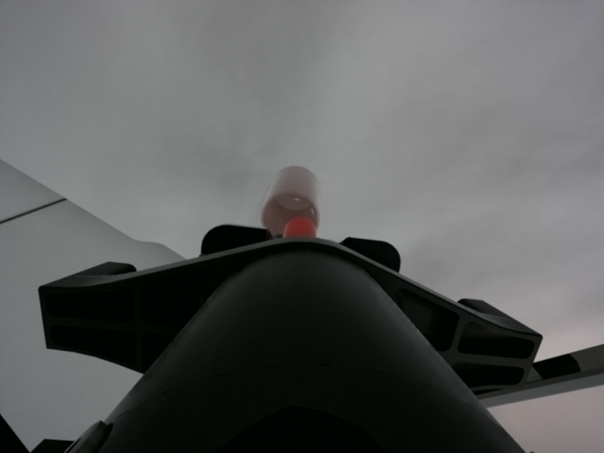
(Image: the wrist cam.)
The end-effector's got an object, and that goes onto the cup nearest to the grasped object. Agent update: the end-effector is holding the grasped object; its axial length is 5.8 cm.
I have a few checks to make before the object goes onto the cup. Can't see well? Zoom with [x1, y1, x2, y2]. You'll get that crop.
[210, 120, 370, 280]
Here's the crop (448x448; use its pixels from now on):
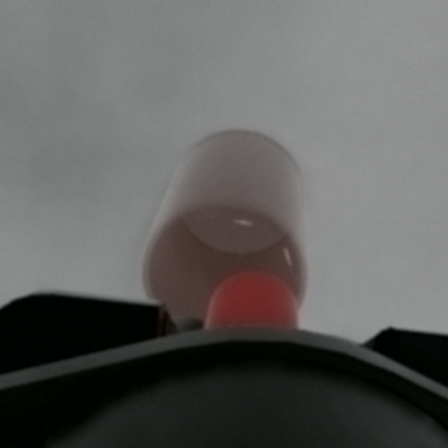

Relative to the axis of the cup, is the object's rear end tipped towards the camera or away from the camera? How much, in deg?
1° towards

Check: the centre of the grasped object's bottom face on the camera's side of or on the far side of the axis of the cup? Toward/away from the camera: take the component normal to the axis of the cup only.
camera's side

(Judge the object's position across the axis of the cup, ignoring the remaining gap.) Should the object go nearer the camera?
No

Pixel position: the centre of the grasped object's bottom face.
x=253, y=310

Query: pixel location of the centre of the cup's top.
x=223, y=288

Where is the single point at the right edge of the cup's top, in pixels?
x=301, y=297

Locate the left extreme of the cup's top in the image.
x=144, y=279

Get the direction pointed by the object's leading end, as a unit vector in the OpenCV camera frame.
[0.03, -0.50, 0.87]

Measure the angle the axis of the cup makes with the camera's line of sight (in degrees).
30

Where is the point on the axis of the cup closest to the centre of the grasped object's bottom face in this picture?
x=218, y=315

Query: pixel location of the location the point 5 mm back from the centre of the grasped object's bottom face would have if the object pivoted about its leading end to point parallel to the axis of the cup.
x=253, y=318
